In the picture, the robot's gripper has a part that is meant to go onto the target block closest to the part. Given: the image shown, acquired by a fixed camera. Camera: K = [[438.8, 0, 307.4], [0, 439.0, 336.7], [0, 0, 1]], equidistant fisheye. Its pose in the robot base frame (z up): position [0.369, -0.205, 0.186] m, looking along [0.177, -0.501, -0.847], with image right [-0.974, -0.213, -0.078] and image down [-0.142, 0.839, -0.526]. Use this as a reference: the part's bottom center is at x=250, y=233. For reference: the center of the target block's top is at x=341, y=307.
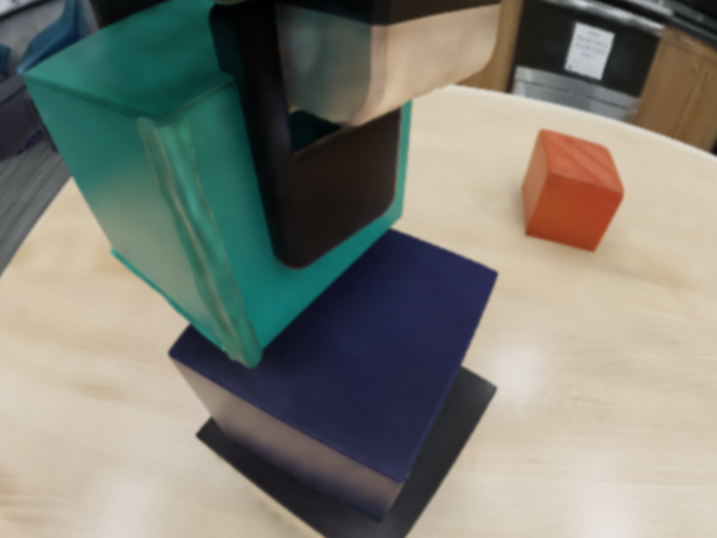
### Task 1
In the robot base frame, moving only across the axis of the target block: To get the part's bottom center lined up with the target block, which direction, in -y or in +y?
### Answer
+y
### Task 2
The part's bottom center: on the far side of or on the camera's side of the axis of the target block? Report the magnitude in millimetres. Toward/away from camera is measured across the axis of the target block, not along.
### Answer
17.8 mm to the far side
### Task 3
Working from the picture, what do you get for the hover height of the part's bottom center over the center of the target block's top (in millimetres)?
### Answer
5.9
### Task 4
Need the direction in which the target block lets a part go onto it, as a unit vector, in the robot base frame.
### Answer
[0.00, 0.00, -1.00]
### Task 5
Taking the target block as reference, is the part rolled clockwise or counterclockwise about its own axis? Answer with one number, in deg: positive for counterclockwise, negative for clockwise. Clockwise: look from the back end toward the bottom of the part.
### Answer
-10
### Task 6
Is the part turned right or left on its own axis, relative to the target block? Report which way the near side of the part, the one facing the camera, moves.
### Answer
left
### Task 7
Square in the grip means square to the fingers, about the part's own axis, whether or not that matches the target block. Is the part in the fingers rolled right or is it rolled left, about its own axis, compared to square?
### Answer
right
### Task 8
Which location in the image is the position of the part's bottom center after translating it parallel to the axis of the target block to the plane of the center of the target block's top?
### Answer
x=255, y=252
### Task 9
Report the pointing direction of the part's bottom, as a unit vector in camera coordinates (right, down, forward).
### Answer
[0.08, 0.52, 0.85]
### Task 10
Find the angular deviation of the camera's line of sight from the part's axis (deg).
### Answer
47
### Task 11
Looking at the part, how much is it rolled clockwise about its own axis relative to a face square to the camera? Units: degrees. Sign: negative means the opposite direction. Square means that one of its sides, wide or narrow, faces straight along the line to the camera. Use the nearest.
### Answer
-34
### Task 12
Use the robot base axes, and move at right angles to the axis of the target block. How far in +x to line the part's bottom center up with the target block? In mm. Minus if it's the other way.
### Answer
-20.6
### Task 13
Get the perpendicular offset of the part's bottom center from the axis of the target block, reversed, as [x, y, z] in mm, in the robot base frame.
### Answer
[-20.6, 11.4, 0.0]
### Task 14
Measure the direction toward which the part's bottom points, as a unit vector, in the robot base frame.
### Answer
[0.00, -0.01, -1.00]
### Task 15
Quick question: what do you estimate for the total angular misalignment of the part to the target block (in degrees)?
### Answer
0
